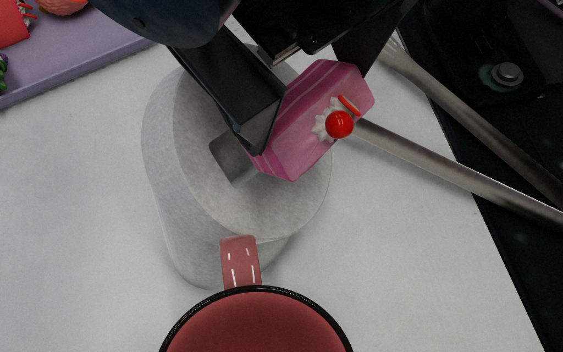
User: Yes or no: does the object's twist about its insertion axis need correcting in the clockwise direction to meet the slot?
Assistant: Yes
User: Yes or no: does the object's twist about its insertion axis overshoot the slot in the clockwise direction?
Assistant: No
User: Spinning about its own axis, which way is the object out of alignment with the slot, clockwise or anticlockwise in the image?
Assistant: It's out anticlockwise.
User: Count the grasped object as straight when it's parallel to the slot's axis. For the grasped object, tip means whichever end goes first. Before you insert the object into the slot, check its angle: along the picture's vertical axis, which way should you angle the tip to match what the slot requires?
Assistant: Down
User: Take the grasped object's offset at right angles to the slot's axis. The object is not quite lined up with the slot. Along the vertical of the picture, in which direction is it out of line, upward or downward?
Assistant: Upward
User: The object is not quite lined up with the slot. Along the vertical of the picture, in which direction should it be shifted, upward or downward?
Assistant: Downward
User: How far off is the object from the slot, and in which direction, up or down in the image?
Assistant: 7.3 mm up
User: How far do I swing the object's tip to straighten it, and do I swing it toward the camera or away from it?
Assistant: 13°, toward the camera
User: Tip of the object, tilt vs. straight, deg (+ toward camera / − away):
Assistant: -13°
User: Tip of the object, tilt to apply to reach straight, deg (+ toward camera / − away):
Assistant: 13°
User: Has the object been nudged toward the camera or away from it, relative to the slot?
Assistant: Toward it
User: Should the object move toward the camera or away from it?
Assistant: away
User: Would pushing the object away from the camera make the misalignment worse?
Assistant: No
